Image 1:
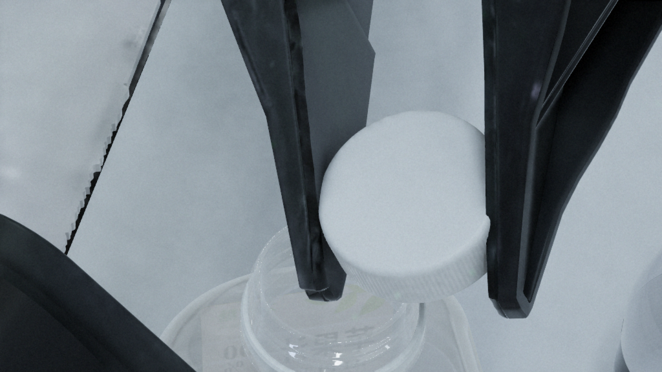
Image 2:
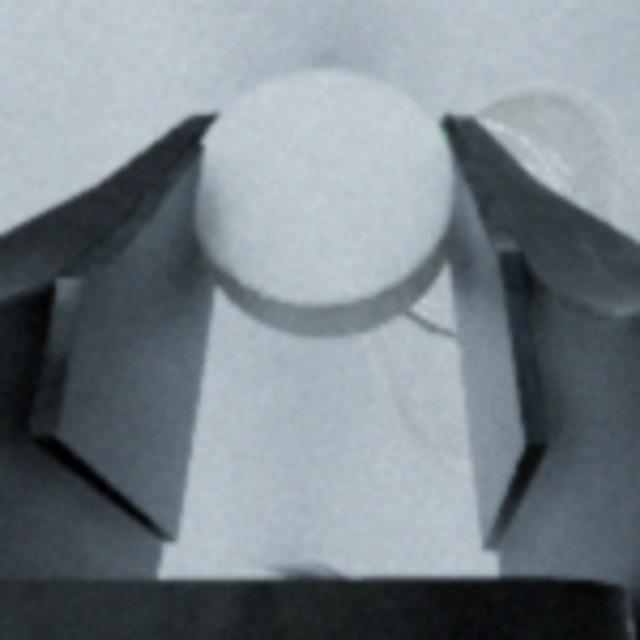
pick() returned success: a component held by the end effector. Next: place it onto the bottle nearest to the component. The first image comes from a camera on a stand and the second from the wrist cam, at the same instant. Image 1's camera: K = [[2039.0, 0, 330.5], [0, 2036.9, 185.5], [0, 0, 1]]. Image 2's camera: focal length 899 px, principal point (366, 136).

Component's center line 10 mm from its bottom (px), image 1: (410, 195)
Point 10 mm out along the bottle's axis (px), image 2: (452, 199)
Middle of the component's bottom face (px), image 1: (423, 218)
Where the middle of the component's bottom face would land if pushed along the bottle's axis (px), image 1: (417, 278)
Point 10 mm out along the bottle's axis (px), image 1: (335, 248)
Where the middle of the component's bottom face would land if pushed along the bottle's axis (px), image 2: (366, 243)
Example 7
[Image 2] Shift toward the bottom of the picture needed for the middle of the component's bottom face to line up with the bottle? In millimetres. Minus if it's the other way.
-4
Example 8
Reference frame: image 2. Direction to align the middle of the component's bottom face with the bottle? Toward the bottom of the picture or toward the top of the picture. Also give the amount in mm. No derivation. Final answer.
4 mm up
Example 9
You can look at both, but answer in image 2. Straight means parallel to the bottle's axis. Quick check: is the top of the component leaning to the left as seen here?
No.
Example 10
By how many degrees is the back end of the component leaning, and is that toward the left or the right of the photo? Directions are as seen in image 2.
15°, toward the right.
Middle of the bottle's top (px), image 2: (464, 213)
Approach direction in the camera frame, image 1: [-0.02, 0.62, 0.78]
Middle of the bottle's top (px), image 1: (334, 276)
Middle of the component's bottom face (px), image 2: (327, 215)
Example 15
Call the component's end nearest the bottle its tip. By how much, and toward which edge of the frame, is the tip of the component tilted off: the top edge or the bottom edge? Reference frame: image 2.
12° toward the bottom edge
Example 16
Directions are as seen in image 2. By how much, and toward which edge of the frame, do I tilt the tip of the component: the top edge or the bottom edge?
12° toward the top edge
